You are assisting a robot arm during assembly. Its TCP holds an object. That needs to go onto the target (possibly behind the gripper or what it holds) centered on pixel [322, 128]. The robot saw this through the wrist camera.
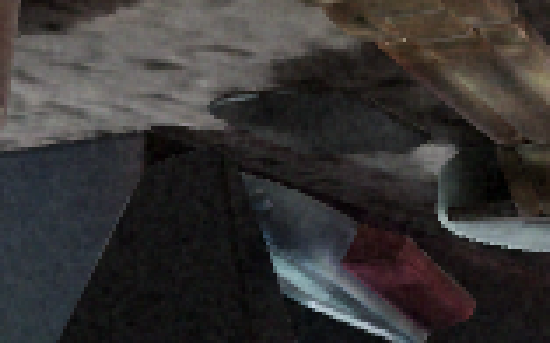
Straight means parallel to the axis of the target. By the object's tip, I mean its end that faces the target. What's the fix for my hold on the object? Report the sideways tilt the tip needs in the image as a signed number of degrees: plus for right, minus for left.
-23°

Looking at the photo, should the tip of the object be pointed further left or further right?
It should be pointed further left.

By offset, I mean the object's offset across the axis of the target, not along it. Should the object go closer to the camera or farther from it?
Farther

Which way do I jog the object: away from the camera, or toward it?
away

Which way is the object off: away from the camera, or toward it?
toward
